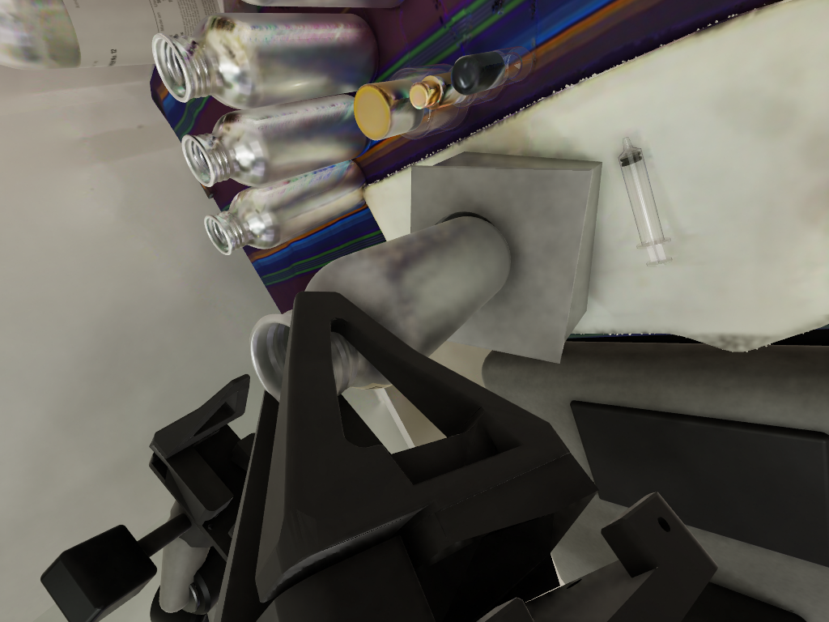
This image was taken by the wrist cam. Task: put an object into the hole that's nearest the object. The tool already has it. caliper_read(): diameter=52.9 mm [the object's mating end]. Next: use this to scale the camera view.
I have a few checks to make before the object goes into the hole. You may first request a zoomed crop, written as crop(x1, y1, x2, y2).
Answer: crop(280, 120, 600, 440)
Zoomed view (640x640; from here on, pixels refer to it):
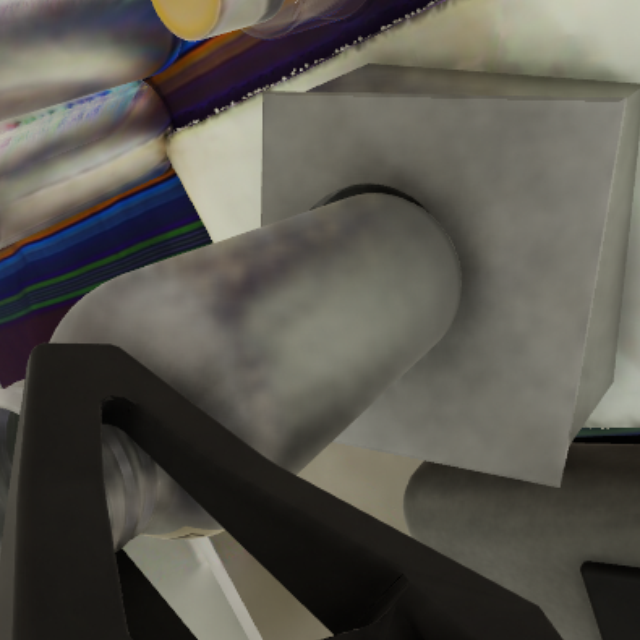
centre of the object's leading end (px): [379, 279]
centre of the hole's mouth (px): [367, 269]
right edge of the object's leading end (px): [462, 288]
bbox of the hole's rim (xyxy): [290, 183, 450, 349]
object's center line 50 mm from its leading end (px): [307, 323]
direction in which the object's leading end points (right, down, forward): [0.48, -0.34, 0.81]
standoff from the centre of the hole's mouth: 0.90 cm
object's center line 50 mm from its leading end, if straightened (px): [321, 318]
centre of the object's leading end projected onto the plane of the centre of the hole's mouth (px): [387, 273]
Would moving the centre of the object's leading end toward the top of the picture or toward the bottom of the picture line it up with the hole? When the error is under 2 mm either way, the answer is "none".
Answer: none
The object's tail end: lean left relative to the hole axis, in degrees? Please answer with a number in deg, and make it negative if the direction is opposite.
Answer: 4
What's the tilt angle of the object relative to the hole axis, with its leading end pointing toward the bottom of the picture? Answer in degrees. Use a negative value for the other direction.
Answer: -2
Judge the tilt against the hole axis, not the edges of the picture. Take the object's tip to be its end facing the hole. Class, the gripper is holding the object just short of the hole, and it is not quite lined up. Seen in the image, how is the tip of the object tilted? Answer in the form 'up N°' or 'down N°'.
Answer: up 2°
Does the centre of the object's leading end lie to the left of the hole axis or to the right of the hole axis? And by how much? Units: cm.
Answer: right, 0.68 cm
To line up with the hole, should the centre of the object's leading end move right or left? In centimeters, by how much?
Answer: left, 0.68 cm
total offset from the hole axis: 0.68 cm
